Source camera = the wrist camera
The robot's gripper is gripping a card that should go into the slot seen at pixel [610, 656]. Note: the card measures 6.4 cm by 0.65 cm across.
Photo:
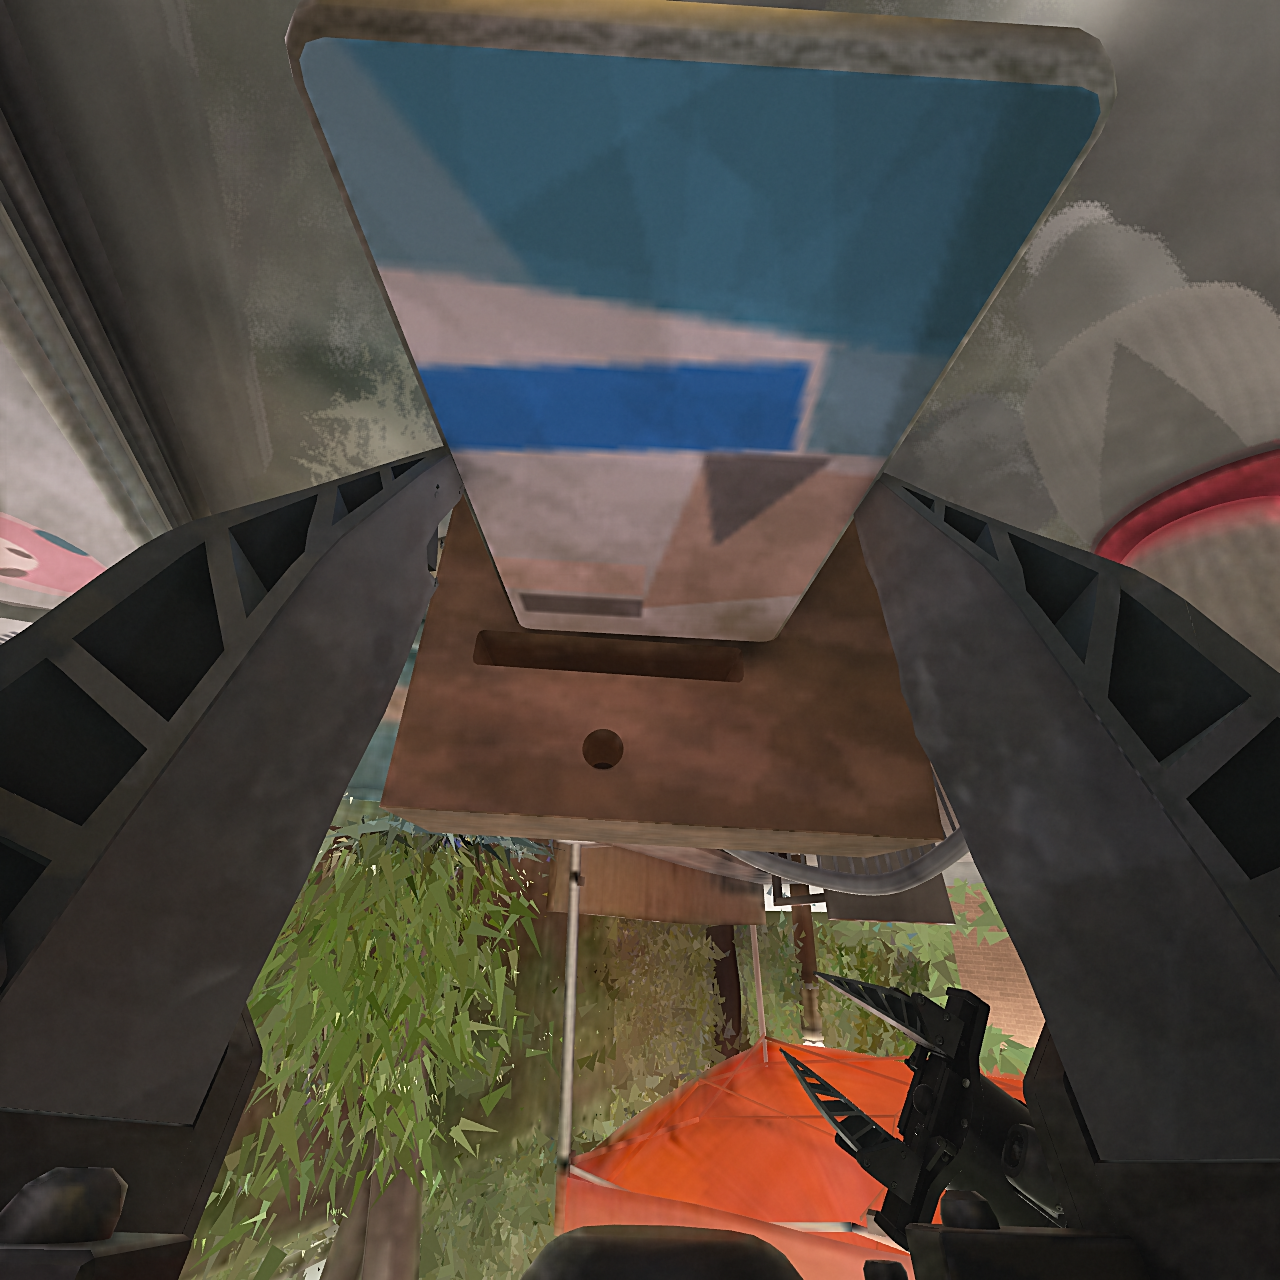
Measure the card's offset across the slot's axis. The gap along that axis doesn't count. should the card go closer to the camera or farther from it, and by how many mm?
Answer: closer to the camera, 7.7 mm

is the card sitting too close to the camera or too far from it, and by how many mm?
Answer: too far from the camera, 7.7 mm

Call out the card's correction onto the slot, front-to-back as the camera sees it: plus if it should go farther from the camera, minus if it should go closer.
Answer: -7.7 mm

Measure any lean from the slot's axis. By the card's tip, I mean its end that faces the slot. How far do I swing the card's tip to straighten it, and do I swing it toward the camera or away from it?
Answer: 3°, toward the camera

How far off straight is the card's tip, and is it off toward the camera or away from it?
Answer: 3°, away from the camera

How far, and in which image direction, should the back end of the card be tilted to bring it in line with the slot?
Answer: 2° to the right

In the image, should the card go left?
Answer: Yes

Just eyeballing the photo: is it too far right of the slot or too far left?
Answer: It's too far right.

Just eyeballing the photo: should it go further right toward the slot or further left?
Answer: It should go further left.
